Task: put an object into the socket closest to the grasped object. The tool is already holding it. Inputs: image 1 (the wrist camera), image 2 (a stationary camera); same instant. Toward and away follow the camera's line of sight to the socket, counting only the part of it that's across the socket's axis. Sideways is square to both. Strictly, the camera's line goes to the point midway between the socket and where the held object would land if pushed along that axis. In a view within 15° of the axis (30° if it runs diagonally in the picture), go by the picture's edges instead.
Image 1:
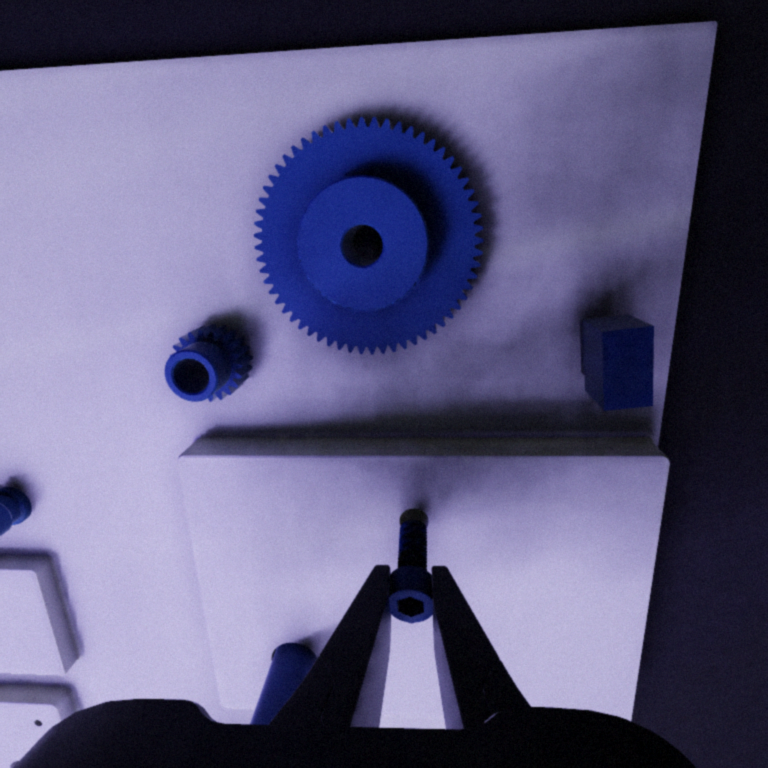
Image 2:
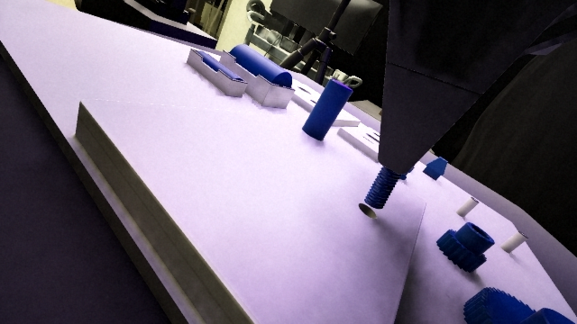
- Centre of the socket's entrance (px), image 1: (414, 521)
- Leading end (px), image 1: (413, 528)
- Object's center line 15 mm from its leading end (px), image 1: (411, 566)
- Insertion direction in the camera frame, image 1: [0.08, -0.31, 0.95]
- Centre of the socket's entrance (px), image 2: (367, 210)
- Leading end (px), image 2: (373, 204)
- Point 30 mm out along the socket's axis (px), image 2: (413, 155)
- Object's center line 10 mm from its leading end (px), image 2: (384, 184)
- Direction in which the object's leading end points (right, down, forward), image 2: [-0.34, 0.88, 0.33]
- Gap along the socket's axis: 4 mm
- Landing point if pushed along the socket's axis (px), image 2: (367, 210)
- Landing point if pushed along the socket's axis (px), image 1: (413, 521)
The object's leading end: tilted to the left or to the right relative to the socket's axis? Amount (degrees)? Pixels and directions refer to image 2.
9° right
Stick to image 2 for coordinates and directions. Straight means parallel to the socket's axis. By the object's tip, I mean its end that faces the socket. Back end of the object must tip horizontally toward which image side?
Right
